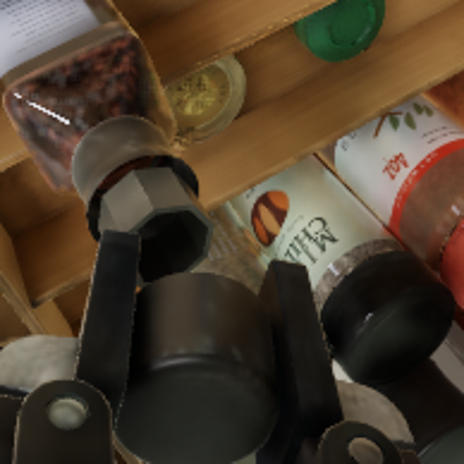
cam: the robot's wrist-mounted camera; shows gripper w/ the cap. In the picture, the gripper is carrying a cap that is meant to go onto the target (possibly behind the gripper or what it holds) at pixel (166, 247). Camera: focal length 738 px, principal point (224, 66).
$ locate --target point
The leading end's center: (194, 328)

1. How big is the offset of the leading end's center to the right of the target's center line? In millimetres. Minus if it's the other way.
-2.6
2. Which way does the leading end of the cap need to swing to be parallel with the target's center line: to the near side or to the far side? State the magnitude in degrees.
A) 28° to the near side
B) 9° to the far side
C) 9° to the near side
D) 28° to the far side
C
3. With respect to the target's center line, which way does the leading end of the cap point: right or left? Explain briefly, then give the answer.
Leading end at (194, 328)
10 mm back along its center line: (194, 375)
If it were straight, that would be at (217, 371)
The difference has a component of 22.0 px left
At about 6.16 px/mm, that's 22.0 / 6.16 = 3.6 mm
Its back end leans asin(3.6 / 10) = 21° that way, so its leading end points right
So: Right
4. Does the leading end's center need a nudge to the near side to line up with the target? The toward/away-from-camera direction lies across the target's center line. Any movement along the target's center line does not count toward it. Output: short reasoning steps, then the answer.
Leading end at (194, 328), target at (166, 247)
Gap along the axis ≈ 24.8 mm
Pushed straight on, it lands at (148, 240)
Its miss has a component of 14.5 px to the near side
Scale that way ≈ 3.46 px/mm
Offset = 14.5 / 3.46 = 4.2 mm
So: No
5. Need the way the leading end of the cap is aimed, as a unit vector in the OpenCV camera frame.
[-0.03, -0.46, 0.89]
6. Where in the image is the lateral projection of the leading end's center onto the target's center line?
(214, 333)
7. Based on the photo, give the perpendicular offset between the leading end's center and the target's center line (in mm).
4.9 mm
